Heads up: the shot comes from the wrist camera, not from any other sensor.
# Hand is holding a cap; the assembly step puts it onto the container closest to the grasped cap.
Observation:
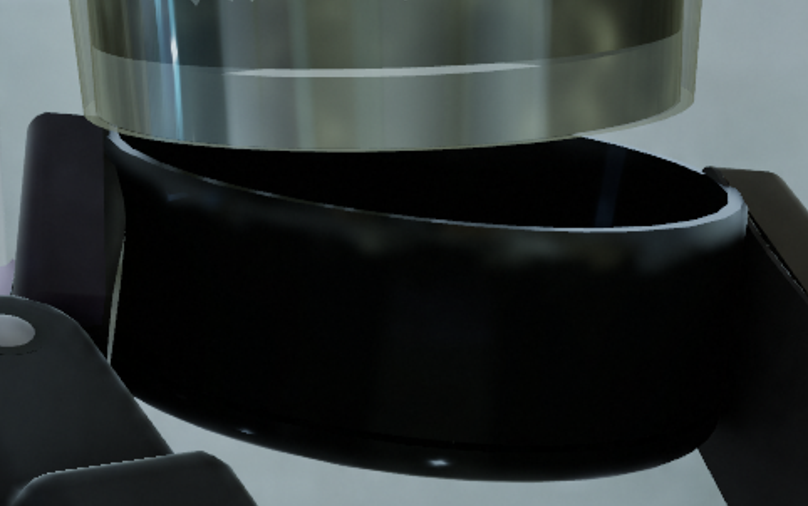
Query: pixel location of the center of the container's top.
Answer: (381, 99)
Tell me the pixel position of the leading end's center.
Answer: (414, 155)
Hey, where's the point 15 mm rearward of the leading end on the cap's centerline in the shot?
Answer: (396, 323)
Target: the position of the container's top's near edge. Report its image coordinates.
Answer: (379, 153)
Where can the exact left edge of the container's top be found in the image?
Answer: (83, 106)
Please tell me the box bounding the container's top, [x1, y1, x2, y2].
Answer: [81, 59, 697, 153]
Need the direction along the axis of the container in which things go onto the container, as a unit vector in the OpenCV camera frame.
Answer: [-0.05, -0.99, -0.13]
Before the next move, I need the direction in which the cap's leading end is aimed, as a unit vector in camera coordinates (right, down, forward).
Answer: [0.08, -0.99, -0.14]
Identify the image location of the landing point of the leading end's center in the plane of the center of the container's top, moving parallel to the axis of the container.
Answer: (413, 83)
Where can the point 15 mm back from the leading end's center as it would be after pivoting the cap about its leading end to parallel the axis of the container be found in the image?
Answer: (419, 324)
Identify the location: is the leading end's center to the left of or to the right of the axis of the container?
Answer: Right
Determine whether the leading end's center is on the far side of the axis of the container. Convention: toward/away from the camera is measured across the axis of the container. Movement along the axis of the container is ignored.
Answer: Yes
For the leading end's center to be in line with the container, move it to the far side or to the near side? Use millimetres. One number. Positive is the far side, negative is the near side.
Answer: -9
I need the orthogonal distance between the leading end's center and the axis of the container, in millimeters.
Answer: 9 mm
